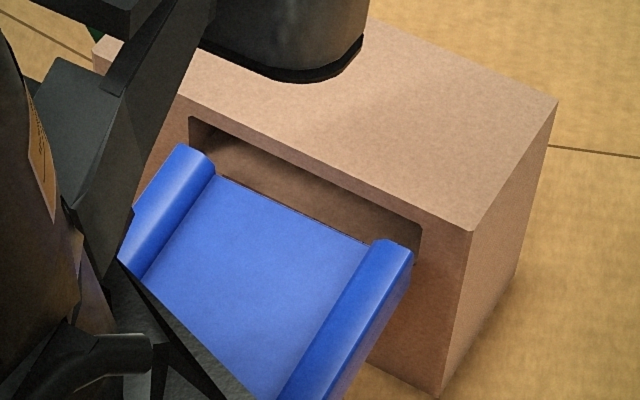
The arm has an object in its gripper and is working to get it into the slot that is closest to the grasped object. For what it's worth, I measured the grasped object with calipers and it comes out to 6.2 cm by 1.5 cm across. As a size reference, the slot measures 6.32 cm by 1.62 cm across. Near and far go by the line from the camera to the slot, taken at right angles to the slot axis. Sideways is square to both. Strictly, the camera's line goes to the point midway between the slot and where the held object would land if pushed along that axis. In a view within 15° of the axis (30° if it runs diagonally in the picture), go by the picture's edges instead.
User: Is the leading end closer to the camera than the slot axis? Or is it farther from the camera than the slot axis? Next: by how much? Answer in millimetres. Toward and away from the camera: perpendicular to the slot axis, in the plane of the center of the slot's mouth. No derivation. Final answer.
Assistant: 2.3 mm closer
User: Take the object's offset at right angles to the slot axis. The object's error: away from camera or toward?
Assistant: Toward the camera.
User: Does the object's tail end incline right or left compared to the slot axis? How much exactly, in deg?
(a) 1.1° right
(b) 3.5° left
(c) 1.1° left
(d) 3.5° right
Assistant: d
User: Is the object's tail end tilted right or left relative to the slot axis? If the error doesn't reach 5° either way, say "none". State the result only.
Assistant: none
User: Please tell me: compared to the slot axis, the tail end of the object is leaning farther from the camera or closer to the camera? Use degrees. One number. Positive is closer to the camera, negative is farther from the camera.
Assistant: -6.6
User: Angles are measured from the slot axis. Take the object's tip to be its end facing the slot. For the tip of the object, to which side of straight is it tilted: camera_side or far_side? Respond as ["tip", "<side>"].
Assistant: ["tip", "camera_side"]
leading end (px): (294, 211)
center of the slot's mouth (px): (301, 190)
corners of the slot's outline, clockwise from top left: (187, 113), (423, 226), (416, 267), (189, 157)
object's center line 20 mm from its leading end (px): (250, 277)
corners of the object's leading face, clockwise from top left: (177, 140), (414, 251), (411, 283), (183, 175)
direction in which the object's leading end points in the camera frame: [0.48, -0.75, 0.45]
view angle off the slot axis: 56.4°
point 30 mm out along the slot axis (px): (234, 278)
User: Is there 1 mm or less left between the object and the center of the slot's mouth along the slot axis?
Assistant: no
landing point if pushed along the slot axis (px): (310, 190)
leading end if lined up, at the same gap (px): (285, 211)
